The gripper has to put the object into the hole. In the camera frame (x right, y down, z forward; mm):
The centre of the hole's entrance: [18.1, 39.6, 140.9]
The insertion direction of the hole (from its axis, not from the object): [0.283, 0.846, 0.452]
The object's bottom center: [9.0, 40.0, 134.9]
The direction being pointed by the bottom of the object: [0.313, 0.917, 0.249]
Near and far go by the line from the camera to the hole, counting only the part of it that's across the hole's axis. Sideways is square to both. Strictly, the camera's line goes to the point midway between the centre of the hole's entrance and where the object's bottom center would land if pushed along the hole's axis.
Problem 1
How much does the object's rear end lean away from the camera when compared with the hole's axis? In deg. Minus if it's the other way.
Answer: 12

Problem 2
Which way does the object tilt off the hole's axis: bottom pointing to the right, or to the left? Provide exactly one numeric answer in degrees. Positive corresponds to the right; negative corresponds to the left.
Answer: 0

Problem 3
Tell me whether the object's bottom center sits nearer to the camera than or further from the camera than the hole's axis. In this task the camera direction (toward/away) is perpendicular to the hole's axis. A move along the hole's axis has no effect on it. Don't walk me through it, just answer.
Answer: Nearer

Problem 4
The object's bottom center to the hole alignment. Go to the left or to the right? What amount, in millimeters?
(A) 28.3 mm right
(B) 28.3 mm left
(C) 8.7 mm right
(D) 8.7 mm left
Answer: C
